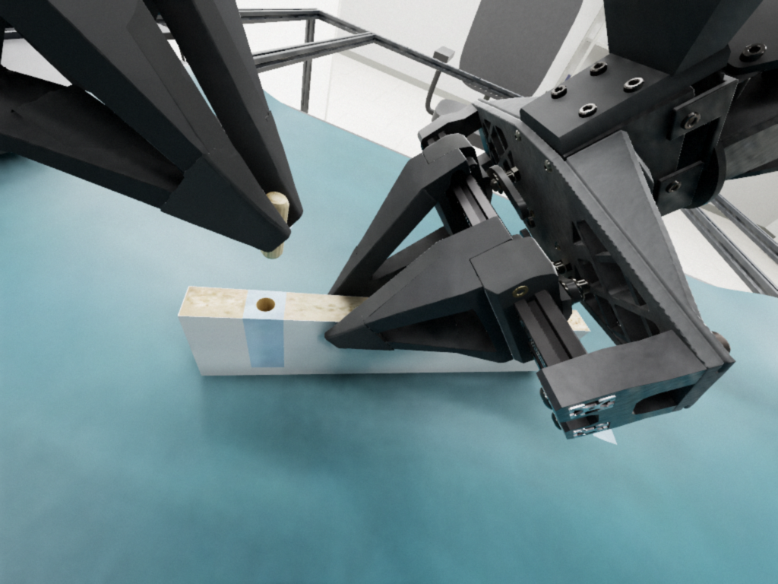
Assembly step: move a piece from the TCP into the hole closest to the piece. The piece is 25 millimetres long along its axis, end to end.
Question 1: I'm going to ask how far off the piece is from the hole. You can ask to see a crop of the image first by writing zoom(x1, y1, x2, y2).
zoom(150, 150, 340, 340)
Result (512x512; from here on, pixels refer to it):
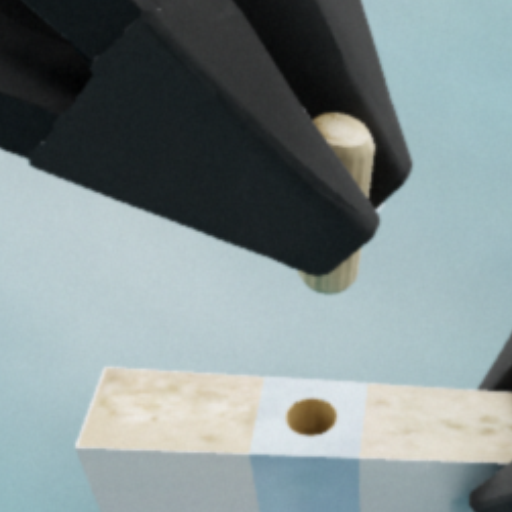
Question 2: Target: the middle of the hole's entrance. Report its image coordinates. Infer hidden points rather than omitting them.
(311, 416)
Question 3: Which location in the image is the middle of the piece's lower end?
(327, 277)
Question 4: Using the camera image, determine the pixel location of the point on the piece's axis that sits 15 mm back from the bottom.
(334, 194)
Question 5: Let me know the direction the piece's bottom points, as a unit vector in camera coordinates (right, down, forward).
[-0.34, 0.62, 0.71]
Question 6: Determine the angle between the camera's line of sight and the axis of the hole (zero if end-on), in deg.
38
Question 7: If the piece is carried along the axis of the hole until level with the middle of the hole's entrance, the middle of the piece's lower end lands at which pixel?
(326, 419)
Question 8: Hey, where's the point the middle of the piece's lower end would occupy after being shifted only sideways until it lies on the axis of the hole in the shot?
(309, 274)
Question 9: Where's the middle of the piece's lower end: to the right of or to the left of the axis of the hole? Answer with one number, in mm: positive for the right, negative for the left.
2
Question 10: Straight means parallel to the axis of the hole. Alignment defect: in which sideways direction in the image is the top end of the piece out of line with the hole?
Right
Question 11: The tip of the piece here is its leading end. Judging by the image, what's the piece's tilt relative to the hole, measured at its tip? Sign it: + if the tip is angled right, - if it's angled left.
-3°
